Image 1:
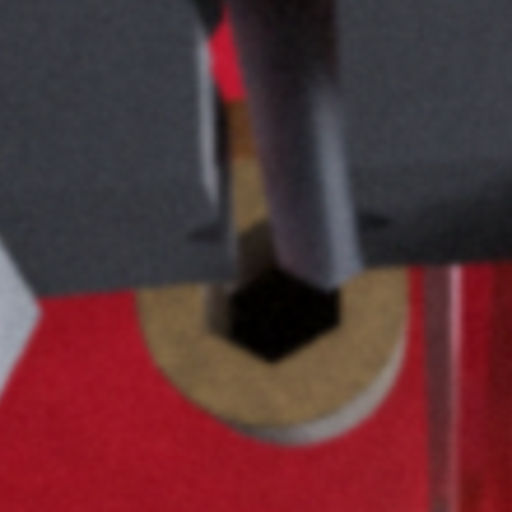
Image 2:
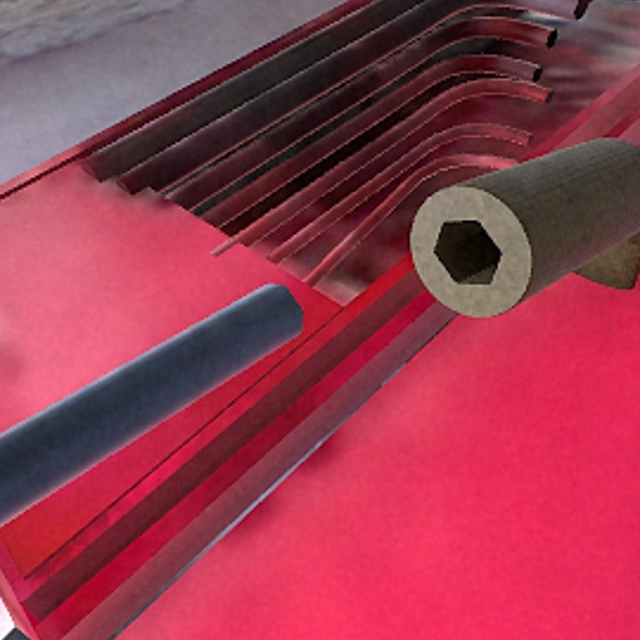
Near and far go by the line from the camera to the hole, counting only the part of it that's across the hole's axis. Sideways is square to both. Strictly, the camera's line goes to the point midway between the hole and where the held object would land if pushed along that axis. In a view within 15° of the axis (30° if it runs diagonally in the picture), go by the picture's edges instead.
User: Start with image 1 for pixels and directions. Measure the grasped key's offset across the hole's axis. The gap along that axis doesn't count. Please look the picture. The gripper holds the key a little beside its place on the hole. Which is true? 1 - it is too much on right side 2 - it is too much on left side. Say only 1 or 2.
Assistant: 1
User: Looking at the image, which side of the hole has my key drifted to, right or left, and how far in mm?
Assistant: Right, 4 mm
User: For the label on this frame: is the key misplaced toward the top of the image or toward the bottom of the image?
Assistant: Top
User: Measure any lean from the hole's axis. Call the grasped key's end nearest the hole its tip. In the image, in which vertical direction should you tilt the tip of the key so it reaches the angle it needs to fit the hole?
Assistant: Up
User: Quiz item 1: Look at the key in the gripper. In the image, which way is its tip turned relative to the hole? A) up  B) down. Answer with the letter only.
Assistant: B
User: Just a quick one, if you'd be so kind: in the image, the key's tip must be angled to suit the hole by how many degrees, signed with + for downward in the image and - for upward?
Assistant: -10°
